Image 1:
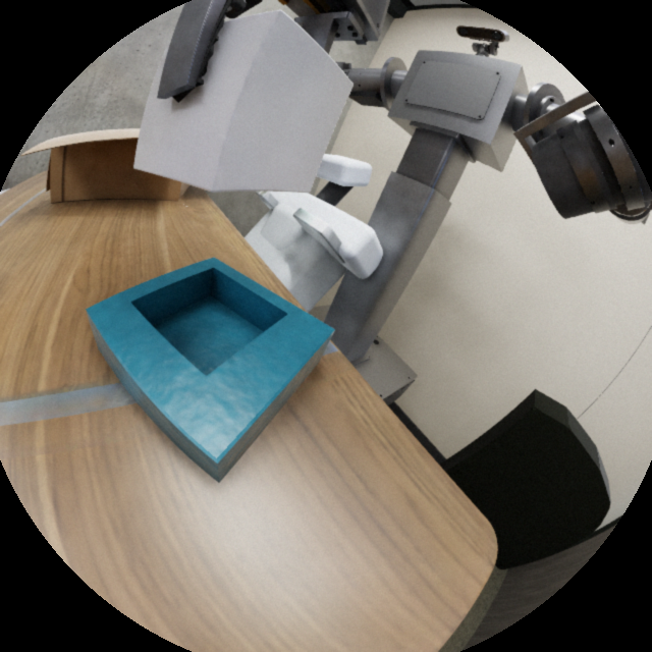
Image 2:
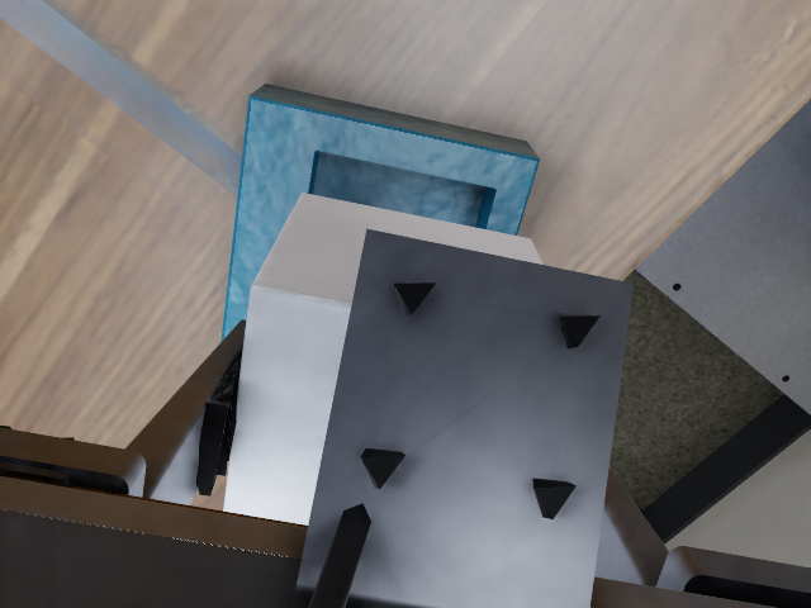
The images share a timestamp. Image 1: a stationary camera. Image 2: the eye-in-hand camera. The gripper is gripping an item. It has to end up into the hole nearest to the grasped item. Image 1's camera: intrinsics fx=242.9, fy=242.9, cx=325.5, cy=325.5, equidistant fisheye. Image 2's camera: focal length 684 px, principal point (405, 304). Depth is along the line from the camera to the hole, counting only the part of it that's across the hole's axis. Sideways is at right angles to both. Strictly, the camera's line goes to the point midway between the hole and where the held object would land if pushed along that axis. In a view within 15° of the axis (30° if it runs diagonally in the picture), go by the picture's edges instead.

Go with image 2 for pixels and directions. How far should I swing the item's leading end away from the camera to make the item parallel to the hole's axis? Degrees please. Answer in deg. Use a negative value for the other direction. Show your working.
If it were straight, the item would be seen about 26° from end-on
It's seen about 26° from end-on
Its rear end leans 26 - 26 = 0°
Final answer: 0

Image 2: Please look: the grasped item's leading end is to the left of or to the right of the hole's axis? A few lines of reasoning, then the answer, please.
Leading end at (395, 318), hole at (388, 255)
Gap along the axis ≈ 73.1 mm
Pushed straight in, it lands at (397, 235)
Its miss has a component of 8.4 px to the right
Scale that way ≈ 2.53 px/mm
Offset = 8.4 / 2.53 = 3.3 mm
Final answer: Right

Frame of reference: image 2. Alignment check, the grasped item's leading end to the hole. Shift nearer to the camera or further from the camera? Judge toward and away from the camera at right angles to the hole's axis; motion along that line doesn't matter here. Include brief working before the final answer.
Image 2: leading end at (395, 318), hole at (388, 255)
Image 1: leading end at (221, 175), hole at (209, 307)
Let g be the gap along the axis, d the offset away from image 2's camera, and s the offset to the right in image 2
s ≈ 3.3 mm
In image 2 it looks 18.6 mm out along the axis: 0.36 g + 0.93 d - 0.02 s = 18.6
In image 1 it looks 62.8 mm out along the axis: 0.8 g - 0.36 d + 0.49 s = 62.8
Solving: g = 72.8 mm, d = -8.1 mm
Final answer: Further
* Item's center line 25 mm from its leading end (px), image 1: (235, 126)
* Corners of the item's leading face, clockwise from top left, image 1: (132, 169), (226, 167), (310, 193), (212, 193)
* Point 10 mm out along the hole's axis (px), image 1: (210, 293)
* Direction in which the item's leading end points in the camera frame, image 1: [-0.34, 0.75, 0.57]
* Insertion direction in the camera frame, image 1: [-0.35, 0.75, 0.56]
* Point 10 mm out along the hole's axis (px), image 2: (387, 264)
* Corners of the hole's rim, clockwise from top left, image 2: (314, 150), (497, 188), (453, 347), (288, 315)
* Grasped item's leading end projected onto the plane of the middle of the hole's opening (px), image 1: (202, 299)

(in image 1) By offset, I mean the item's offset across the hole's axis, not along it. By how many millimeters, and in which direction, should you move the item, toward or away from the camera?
7.6 mm toward the camera
